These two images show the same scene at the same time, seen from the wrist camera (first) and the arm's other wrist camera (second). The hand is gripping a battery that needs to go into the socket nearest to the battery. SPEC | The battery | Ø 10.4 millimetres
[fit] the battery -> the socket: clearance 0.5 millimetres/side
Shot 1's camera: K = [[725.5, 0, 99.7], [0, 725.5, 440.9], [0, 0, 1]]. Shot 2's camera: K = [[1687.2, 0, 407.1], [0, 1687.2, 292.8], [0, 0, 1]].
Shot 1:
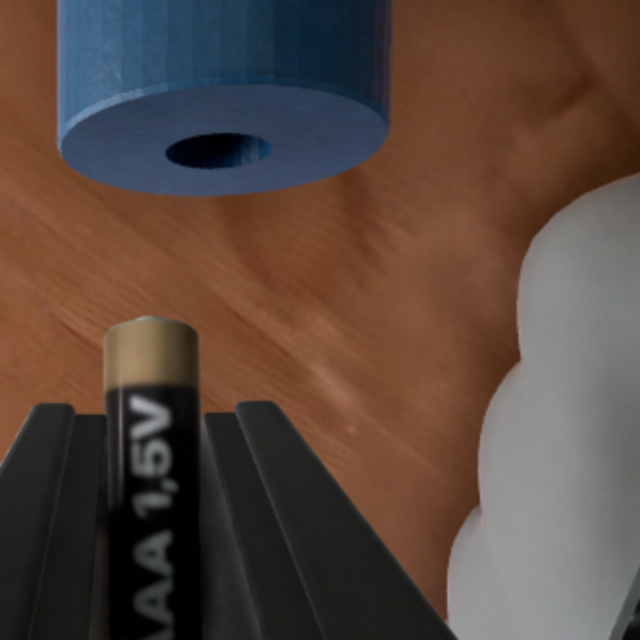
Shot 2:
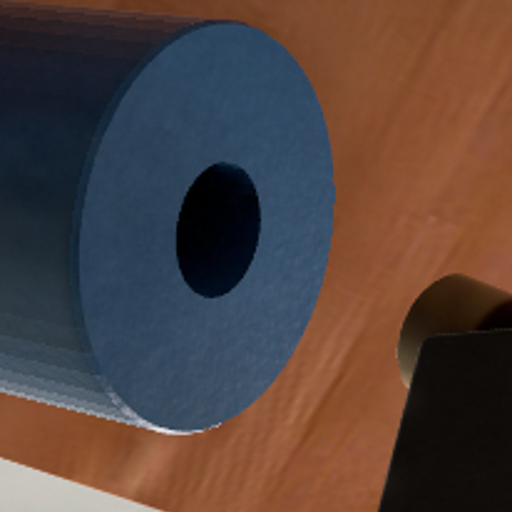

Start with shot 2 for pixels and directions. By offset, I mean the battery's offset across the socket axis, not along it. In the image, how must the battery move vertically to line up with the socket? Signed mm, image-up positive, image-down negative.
+5 mm
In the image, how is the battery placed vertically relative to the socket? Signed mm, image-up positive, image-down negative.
-5 mm
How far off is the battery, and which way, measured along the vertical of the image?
5 mm toward the bottom
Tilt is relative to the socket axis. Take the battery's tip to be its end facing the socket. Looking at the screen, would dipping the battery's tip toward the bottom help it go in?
Yes
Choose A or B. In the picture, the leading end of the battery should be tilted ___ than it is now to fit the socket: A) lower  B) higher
A
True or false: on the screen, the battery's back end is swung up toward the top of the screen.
False
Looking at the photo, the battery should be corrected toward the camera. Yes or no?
Yes
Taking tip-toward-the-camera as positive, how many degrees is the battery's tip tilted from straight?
-9 degrees
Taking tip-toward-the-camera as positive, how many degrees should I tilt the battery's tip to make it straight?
9 degrees
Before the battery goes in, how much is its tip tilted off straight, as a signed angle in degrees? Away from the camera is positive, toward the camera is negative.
+9°
